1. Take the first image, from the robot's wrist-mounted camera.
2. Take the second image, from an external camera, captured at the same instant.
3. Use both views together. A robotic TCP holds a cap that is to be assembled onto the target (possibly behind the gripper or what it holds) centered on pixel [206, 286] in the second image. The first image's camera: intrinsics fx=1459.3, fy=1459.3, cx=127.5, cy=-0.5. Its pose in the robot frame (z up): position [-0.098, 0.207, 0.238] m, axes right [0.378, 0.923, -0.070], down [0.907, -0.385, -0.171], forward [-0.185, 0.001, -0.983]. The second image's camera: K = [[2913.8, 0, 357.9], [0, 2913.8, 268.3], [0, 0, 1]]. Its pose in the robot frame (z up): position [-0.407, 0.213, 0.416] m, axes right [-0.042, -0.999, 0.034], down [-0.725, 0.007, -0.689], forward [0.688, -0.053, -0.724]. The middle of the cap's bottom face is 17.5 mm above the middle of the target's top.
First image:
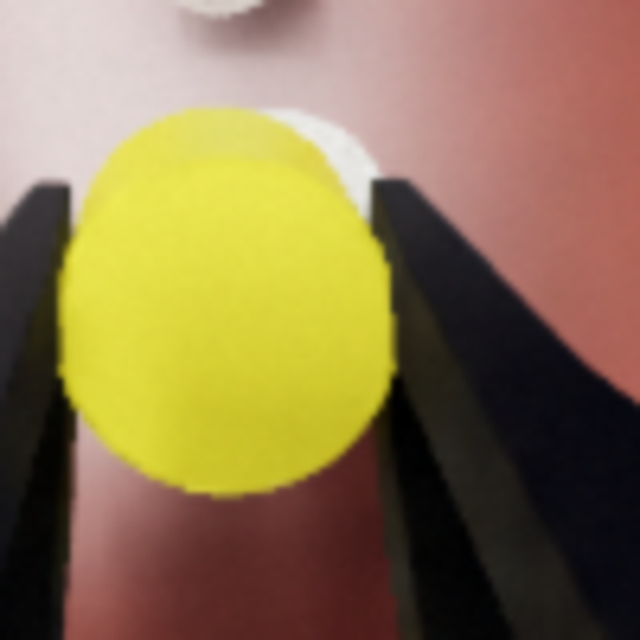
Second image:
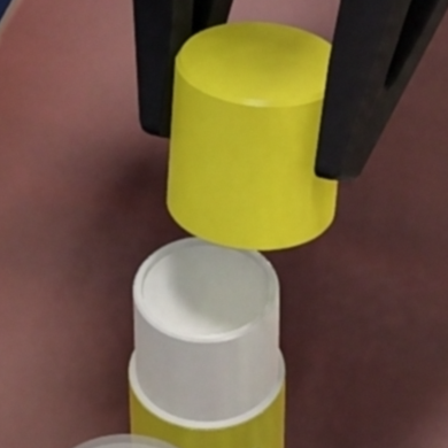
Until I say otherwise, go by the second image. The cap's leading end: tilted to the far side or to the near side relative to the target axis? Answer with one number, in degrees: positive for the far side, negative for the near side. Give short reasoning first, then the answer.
If it were straight, the cap would be seen about 45° from end-on
It's seen about 59° from end-on
Its tail end leans 59 - 45 = 14° to the far side, so its leading end points to the near side
=> -14
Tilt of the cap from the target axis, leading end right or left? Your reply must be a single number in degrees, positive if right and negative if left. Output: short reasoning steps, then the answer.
Leading end at [250, 206]
20 mm back along its center line: [259, 89]
If it were straight, that would be at [251, 108]
The difference has a component of 8.4 px right
At about 6.88 px/mm, that's 8.4 / 6.88 = 1.2 mm
Its tail end leans asin(1.2 / 20) = 3° that way, so its leading end points left
=> -3
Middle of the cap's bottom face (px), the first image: [217, 245]
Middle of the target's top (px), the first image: [280, 220]
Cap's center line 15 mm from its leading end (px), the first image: [222, 292]
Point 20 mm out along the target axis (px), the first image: [287, 215]
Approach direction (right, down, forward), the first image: [0.07, 0.17, 0.98]
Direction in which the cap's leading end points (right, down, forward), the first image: [0.04, -0.08, 1.00]
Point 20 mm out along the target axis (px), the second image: [205, 194]
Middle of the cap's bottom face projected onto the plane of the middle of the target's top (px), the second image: [249, 286]
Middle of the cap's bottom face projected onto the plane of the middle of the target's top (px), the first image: [219, 246]
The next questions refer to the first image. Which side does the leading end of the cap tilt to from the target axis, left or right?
Left
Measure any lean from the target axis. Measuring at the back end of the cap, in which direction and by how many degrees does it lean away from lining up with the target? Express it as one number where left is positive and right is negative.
-2°
